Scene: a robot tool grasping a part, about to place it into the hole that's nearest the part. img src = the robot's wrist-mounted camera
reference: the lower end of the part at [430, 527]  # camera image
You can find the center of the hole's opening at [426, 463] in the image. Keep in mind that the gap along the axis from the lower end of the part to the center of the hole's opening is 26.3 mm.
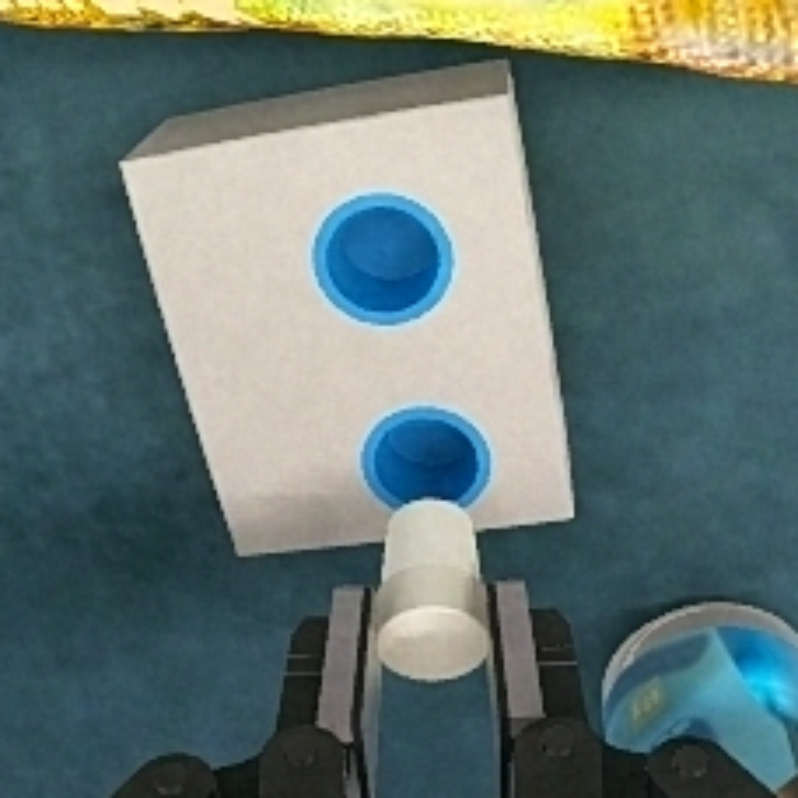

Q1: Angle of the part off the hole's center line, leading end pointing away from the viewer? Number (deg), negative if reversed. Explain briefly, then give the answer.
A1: Leading end at [430, 527]
30 mm back along its center line: [432, 647]
If it were straight, that would be at [420, 625]
The difference has a component of 22.3 px away from the viewer
At about 4.33 px/mm, that's 22.3 / 4.33 = 5.2 mm
Its tail end leans asin(5.2 / 30) = 10° that way, so its leading end points toward the viewer
Answer: -10
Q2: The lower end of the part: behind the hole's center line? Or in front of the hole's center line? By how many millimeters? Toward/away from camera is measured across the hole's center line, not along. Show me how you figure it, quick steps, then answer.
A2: Leading end at [430, 527], hole at [426, 463]
Gap along the axis ≈ 26.3 mm
Pushed straight in, it lands at [437, 457]
Its miss has a component of 7.8 px toward the viewer
Scale that way ≈ 3.96 px/mm
Offset = 7.8 / 3.96 = 2.0 mm
Answer: 2.0 mm in front
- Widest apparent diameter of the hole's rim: 105 px
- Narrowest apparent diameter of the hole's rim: 89 px
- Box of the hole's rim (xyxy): [374, 418, 478, 507]
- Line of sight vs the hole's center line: 32 degrees
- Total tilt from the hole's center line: 11 degrees
